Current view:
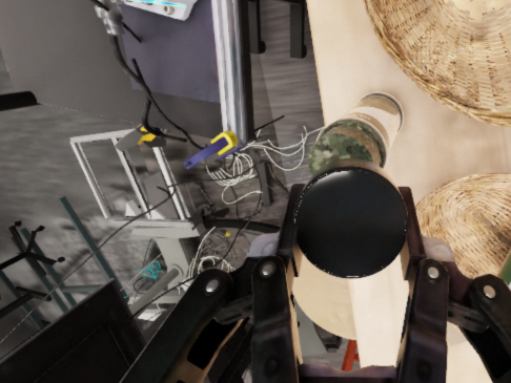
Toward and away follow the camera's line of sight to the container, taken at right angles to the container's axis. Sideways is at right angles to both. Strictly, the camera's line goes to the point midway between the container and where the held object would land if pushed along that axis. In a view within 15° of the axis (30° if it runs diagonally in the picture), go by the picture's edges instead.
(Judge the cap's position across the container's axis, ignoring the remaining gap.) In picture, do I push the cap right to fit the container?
No

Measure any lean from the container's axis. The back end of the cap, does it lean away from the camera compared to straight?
No

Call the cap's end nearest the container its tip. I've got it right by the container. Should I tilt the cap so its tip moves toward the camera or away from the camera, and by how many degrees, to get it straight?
Tip toward the camera, 19°

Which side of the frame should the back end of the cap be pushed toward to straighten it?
Left
